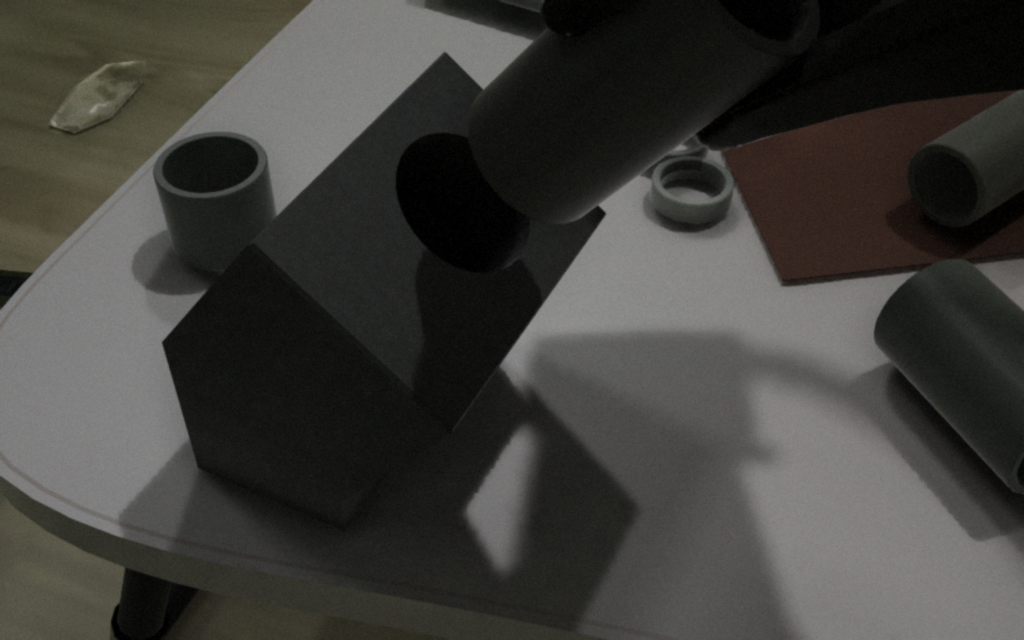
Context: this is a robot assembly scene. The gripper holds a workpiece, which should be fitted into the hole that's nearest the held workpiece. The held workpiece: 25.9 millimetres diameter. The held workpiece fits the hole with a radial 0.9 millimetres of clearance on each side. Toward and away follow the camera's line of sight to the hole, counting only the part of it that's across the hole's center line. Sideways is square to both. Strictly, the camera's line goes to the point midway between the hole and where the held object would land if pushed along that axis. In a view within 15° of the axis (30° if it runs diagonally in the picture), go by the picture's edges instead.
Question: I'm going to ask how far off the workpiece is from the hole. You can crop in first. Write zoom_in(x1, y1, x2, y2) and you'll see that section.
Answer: zoom_in(300, 0, 800, 500)
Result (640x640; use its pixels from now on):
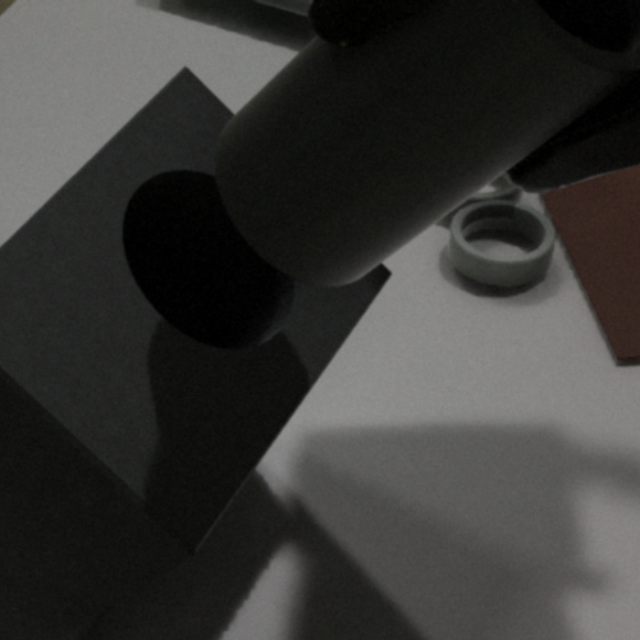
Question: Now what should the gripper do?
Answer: Move the workpiece 1.5 mm up in the image and 2.0 mm away from the camera. Then guide it straight in.
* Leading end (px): (299, 195)
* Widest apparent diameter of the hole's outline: 200 px
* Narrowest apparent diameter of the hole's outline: 145 px
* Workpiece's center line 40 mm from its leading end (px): (510, 17)
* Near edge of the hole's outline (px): (153, 308)
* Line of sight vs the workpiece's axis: 47°
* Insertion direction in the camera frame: [-0.54, 0.38, 0.75]
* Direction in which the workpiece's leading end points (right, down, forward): [-0.55, 0.37, 0.75]
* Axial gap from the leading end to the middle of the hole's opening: 22.1 mm
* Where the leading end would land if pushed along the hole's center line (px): (210, 273)
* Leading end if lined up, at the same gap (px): (299, 179)
